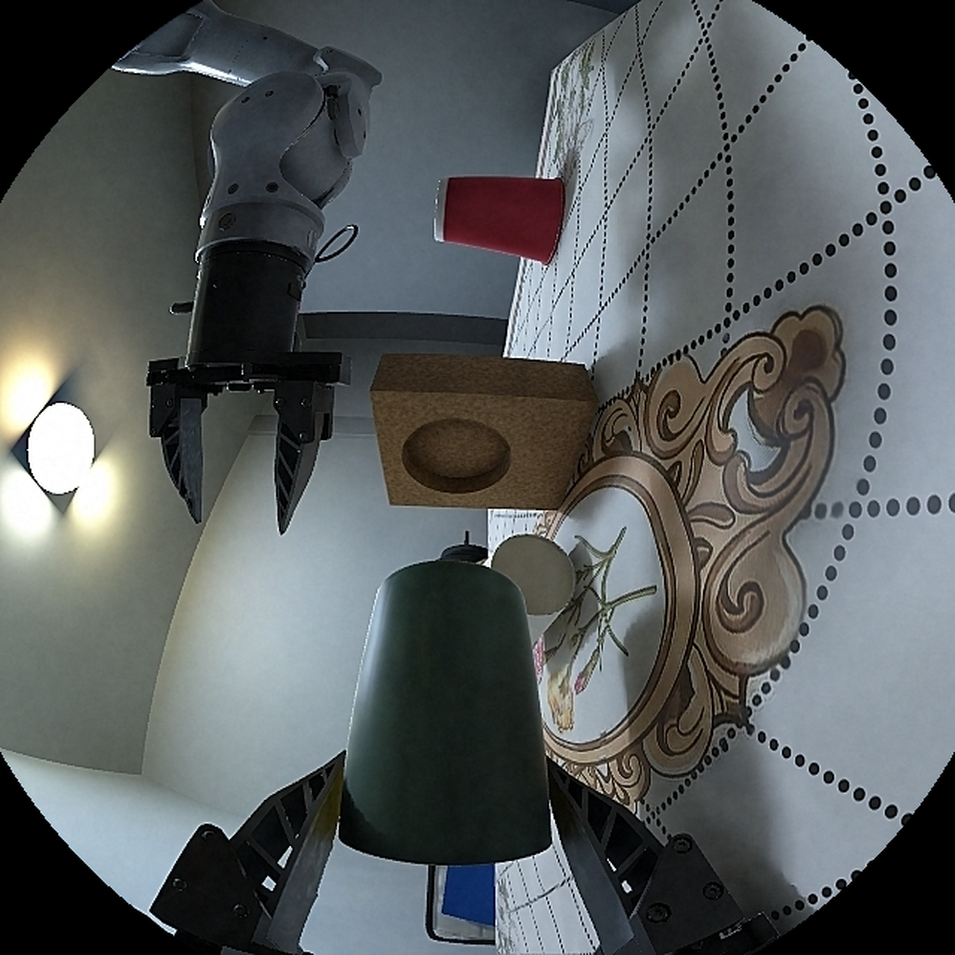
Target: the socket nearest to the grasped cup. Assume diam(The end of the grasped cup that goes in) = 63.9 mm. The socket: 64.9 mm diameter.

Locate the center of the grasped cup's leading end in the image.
(450, 591)

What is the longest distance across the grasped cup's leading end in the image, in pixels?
126 px

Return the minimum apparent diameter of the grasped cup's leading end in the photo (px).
60 px

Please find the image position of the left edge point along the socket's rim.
(401, 457)

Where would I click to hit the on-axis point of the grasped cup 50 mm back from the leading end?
(447, 703)

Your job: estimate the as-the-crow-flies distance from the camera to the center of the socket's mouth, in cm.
22.3 cm

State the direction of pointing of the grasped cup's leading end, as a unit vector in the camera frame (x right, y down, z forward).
[-0.01, -0.70, 0.71]

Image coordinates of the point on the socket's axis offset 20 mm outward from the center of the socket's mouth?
(455, 486)

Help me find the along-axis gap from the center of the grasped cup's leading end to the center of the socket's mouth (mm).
86.1 mm

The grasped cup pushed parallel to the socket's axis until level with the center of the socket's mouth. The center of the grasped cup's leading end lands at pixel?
(456, 448)

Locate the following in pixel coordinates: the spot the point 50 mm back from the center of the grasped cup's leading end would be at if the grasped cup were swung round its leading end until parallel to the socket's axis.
(448, 705)

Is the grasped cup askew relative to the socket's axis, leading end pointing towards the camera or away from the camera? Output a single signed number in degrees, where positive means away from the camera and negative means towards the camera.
5

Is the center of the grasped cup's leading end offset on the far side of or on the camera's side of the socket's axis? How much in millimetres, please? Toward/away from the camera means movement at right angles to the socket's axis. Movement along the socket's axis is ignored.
Camera's side, 9.8 mm

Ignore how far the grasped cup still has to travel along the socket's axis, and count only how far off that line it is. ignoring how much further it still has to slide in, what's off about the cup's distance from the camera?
it's too close

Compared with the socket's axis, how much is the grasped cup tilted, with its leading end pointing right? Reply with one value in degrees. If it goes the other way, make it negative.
0

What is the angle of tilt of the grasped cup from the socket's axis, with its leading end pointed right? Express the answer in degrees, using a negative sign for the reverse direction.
0

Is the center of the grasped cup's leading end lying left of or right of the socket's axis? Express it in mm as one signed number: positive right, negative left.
-0.5
